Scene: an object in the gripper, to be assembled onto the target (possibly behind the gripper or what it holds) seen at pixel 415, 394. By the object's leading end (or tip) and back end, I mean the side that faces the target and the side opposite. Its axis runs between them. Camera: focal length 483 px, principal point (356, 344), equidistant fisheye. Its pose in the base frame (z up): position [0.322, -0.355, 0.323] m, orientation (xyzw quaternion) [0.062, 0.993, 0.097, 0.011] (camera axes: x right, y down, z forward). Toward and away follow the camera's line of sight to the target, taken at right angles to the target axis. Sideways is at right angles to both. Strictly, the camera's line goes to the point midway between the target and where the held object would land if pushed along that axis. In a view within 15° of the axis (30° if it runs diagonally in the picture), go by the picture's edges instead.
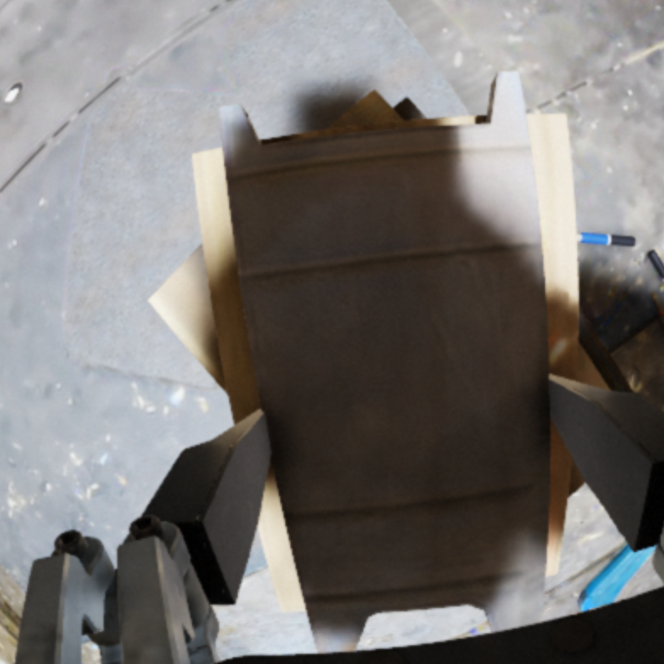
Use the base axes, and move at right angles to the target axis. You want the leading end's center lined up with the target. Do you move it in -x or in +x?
-x
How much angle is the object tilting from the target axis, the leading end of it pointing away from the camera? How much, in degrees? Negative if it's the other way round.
+7
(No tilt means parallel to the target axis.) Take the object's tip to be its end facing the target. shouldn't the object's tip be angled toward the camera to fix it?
yes
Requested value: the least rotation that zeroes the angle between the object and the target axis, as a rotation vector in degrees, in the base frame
[-8, 0, 0]
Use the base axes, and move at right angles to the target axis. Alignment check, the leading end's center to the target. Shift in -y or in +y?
+y
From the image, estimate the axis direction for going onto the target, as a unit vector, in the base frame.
[0.00, 0.00, -1.00]
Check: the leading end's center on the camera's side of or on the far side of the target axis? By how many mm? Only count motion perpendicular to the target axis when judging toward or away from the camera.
camera's side, 7.8 mm
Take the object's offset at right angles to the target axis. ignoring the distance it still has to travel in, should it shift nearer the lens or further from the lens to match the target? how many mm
further from the lens, 7.8 mm
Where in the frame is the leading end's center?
(413, 392)
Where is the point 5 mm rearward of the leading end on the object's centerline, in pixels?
(415, 395)
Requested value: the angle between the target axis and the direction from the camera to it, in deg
18 degrees
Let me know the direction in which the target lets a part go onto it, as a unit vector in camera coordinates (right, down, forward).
[0.01, -0.19, 0.98]
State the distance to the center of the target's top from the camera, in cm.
15.4 cm
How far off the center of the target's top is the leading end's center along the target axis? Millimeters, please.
21.0 mm
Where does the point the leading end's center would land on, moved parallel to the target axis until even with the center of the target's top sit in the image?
(406, 372)
